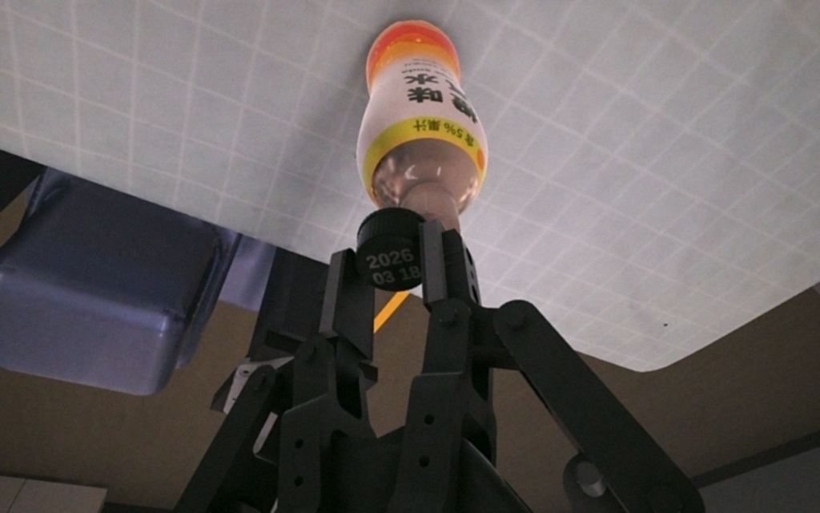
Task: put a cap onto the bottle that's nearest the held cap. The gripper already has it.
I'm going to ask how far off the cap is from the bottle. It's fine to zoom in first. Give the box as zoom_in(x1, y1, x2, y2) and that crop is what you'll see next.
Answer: zoom_in(270, 110, 490, 330)
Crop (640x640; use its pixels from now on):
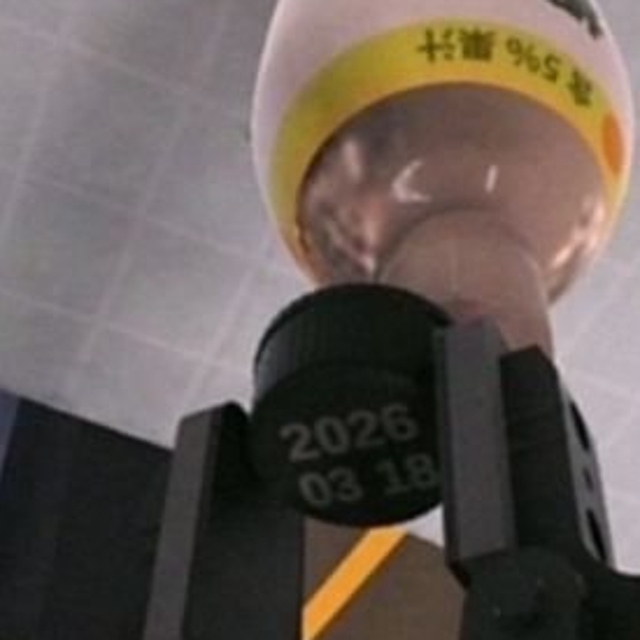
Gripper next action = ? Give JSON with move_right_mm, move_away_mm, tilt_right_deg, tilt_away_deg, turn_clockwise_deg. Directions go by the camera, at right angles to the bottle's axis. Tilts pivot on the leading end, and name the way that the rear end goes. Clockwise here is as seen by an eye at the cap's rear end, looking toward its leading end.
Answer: {"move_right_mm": 14.0, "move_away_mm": 5.0, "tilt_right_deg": 4, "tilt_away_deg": 4, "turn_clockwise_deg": 0}
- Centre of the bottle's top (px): (467, 366)
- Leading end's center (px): (367, 373)
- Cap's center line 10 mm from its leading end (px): (361, 421)
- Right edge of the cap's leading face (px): (479, 371)
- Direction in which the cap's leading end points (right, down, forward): [0.04, -0.65, 0.75]
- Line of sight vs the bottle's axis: 42°
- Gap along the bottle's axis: 5.7 mm
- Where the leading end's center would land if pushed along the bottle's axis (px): (366, 346)
